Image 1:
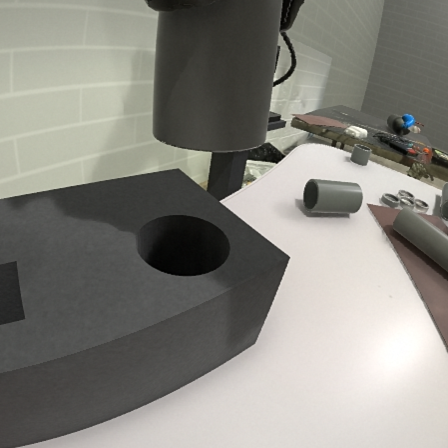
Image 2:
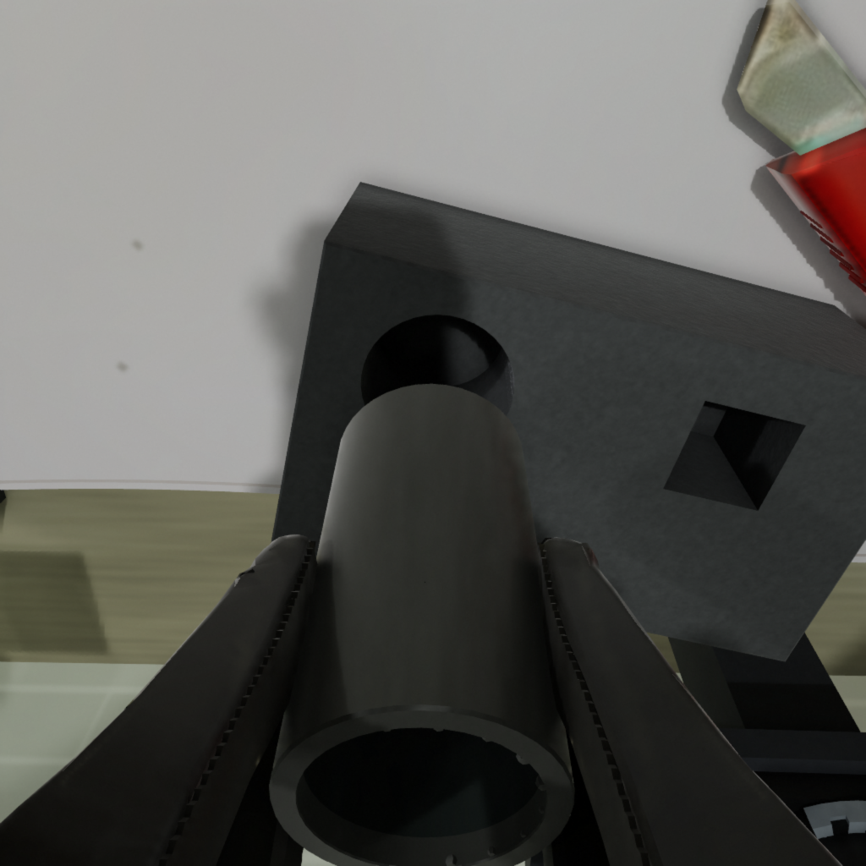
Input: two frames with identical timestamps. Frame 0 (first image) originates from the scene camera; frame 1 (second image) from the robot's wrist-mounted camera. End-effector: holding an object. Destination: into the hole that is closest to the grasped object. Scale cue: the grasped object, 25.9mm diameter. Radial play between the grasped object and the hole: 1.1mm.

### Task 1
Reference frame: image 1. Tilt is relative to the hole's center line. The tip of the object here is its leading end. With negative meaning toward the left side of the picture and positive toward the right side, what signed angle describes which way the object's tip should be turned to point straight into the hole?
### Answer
-4°

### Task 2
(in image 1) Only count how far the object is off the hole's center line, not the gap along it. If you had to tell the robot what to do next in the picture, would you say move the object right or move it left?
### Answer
I'd say move it left.

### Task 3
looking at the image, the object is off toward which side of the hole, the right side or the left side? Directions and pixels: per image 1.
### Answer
the right side

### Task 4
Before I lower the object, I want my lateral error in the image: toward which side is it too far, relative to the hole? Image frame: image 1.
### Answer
The right.

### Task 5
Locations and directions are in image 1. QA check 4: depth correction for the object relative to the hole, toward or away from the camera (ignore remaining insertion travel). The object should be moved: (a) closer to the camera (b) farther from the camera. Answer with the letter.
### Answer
b

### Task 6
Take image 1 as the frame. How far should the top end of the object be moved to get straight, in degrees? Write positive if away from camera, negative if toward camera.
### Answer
-2°
